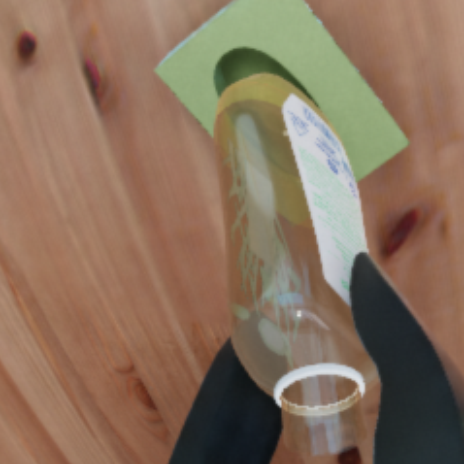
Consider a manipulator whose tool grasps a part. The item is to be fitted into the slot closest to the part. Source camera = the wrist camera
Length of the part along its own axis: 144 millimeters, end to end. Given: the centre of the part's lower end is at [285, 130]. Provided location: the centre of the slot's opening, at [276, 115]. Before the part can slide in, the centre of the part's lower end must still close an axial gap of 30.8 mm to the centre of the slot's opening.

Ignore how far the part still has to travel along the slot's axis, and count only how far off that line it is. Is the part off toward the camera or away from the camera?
toward the camera

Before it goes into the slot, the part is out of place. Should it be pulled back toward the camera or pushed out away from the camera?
Pushed out

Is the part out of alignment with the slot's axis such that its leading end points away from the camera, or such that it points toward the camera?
Toward

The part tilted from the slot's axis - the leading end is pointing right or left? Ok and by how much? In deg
1.1 degrees left

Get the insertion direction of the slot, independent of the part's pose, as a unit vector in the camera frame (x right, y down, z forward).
[-0.07, -0.39, 0.92]

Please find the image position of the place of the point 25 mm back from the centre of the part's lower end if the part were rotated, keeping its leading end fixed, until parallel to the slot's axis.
[287, 149]

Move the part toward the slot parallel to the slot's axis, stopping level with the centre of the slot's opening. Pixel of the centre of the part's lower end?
[283, 110]

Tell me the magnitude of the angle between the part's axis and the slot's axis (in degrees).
16.0
